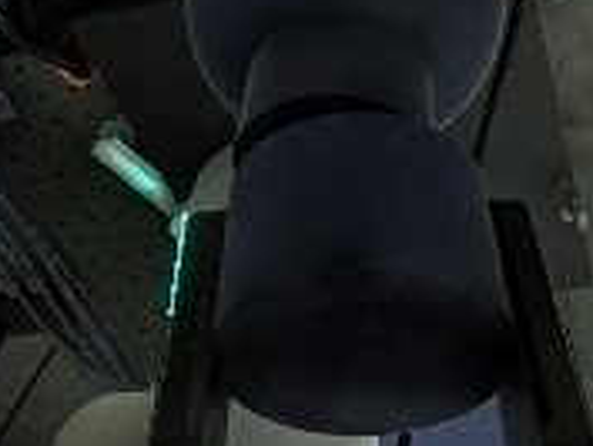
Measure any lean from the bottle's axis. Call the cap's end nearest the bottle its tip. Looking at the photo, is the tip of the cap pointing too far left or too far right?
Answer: It's pointing too far left.
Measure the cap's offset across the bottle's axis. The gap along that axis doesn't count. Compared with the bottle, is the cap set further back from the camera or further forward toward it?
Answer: Further forward
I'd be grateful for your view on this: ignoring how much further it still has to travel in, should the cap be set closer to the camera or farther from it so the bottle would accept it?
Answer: farther
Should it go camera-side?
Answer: No.
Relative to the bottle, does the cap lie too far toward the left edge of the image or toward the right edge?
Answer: It lies too far toward the right edge.
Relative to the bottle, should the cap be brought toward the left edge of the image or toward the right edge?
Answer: It should be brought toward the left edge.
